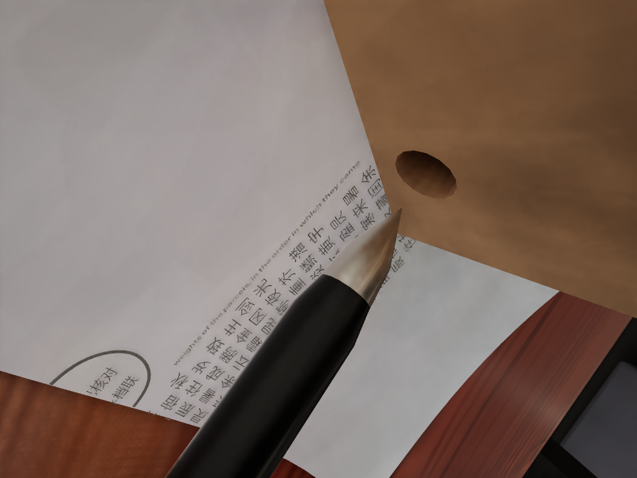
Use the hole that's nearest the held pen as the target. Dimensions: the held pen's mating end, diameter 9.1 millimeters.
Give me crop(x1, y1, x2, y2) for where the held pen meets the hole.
crop(240, 130, 530, 420)
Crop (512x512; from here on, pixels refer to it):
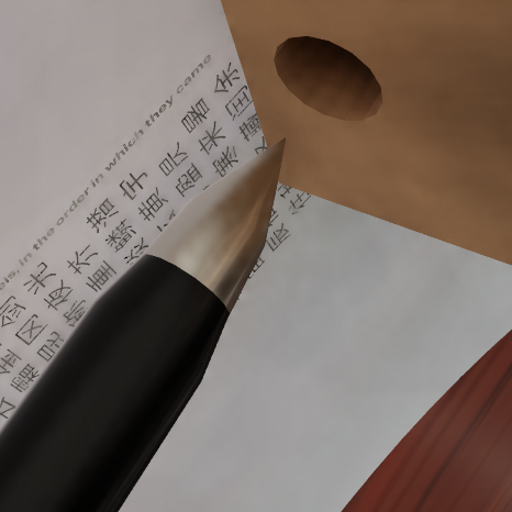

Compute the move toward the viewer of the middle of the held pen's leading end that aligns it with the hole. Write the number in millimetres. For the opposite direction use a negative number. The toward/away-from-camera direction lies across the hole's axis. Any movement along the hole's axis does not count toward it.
0.4

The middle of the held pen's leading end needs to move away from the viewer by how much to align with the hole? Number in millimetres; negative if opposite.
-0.4

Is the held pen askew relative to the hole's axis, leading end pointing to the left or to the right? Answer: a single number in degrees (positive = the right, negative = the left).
1

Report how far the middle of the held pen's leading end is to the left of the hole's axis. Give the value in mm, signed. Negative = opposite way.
0.2

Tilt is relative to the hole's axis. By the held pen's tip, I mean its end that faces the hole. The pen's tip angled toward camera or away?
toward

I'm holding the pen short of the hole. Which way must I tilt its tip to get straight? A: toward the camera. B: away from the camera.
B
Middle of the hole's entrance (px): (326, 80)
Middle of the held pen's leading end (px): (285, 137)
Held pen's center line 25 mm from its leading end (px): (106, 400)
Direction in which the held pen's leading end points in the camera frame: [0.57, -0.77, 0.30]
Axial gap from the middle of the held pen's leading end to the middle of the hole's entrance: 6.3 mm
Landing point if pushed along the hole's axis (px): (323, 81)
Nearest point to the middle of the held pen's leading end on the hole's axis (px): (289, 136)
